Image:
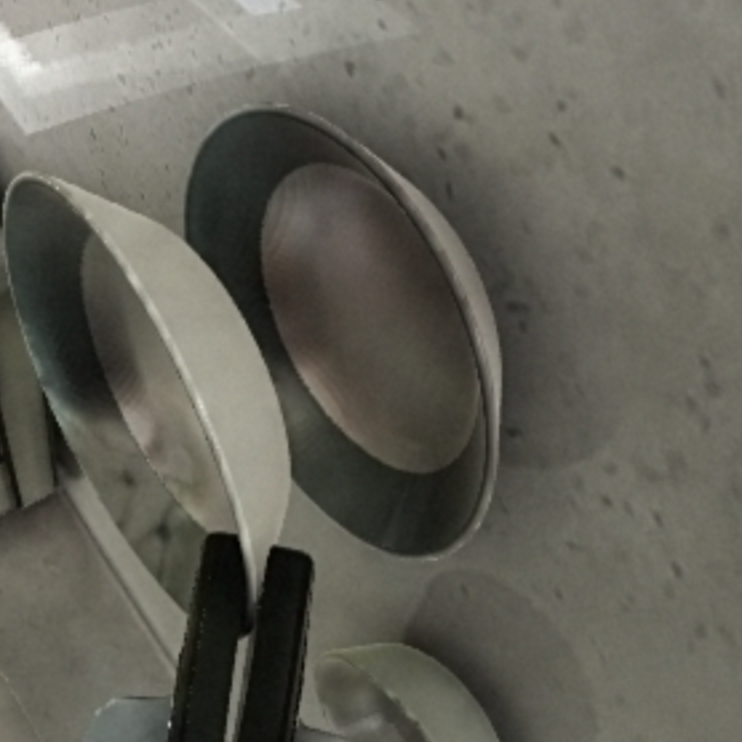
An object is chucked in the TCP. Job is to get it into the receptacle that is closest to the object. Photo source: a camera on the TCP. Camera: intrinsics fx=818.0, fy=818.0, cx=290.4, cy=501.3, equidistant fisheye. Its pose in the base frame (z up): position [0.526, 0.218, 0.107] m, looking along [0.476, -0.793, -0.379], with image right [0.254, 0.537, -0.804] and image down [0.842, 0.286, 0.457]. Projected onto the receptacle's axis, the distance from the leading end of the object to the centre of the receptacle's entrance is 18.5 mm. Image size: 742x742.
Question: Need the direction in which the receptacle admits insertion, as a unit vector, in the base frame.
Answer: [0.00, 0.00, -1.00]

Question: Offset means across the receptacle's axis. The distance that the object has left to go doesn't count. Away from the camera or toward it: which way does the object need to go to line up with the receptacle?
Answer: toward

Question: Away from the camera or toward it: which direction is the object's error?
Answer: Away from the camera.

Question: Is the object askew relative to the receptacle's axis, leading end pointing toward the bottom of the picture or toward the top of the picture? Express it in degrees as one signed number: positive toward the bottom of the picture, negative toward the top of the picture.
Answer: +0.5

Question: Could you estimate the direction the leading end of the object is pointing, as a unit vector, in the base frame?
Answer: [0.01, 0.00, -1.00]

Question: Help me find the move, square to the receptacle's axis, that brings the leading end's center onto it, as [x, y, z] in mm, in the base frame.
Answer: [1.2, 8.5, 0.0]

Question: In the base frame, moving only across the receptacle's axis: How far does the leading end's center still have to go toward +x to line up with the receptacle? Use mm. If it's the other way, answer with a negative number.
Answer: +1.2

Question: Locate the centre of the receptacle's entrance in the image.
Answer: [312, 345]

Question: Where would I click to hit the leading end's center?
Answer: [203, 371]

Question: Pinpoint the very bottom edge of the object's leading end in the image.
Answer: [269, 511]

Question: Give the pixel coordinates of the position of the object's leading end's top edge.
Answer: [139, 232]

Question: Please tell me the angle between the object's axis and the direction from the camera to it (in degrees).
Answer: 68.8°

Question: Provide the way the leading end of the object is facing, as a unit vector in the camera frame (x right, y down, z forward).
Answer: [0.81, -0.45, 0.38]

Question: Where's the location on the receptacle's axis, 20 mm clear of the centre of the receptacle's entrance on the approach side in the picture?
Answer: [220, 388]

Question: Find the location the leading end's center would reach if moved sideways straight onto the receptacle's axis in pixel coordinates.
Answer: [227, 385]

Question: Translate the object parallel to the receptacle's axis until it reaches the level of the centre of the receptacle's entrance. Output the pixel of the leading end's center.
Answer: [285, 333]

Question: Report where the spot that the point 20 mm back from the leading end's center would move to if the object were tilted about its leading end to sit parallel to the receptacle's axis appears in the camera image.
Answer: [107, 418]
